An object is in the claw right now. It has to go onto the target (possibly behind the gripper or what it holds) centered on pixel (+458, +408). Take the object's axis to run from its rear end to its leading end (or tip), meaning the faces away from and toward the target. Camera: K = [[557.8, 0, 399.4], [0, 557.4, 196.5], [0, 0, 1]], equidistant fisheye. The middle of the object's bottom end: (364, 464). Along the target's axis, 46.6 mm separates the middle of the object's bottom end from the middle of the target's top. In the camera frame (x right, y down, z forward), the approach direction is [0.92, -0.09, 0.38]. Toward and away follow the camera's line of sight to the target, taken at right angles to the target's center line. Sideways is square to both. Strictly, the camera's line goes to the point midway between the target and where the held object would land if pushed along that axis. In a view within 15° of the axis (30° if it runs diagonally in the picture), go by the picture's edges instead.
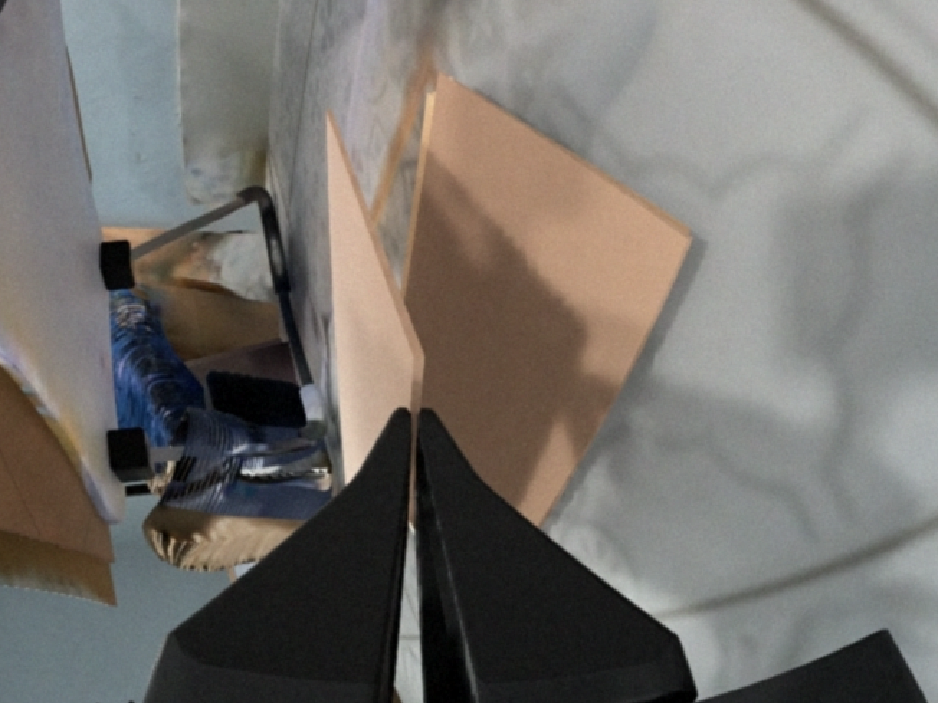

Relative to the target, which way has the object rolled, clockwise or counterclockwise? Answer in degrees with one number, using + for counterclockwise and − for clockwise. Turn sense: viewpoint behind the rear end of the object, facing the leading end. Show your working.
Across its leading end, its midline runs from (340, 356) to (400, 608)
Matched to the target, that would run from (340, 354) to (400, 609)
So it's rolled about 1° counterclockwise
So: +1
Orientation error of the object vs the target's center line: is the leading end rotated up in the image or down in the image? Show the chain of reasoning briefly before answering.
Leading end at (364, 464)
10 mm back along its center line: (341, 468)
If it were straight, that would be at (342, 470)
The difference has a component of 2.0 px up in the image
At about 2.3 px/mm, that's 2.0 / 2.3 = 0.9 mm
Its rear end leans asin(0.9 / 10) = 5° that way, so its leading end points down in the image
So: down
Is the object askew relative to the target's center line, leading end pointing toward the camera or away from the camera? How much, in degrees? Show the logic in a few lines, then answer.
If it were straight, the object would be seen about 76° from end-on
It's seen about 85° from end-on
Its rear end leans 85 - 76 = 9° away from the camera, so its leading end points toward the camera
So: toward, 9°
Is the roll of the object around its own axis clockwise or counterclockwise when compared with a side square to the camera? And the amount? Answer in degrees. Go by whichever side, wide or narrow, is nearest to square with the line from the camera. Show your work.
Across its leading end, its midline runs from (340, 356) to (400, 608)
Square to the camera, that would run from (340, 317) to (392, 611)
So it's rolled about 33° counterclockwise
So: counterclockwise, 33°
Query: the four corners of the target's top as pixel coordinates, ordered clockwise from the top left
(438, 62), (686, 240), (464, 629), (379, 457)
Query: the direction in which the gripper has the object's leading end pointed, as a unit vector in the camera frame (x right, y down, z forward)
[0.97, -0.08, 0.21]
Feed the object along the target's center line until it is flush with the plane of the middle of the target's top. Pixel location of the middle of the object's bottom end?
(461, 438)
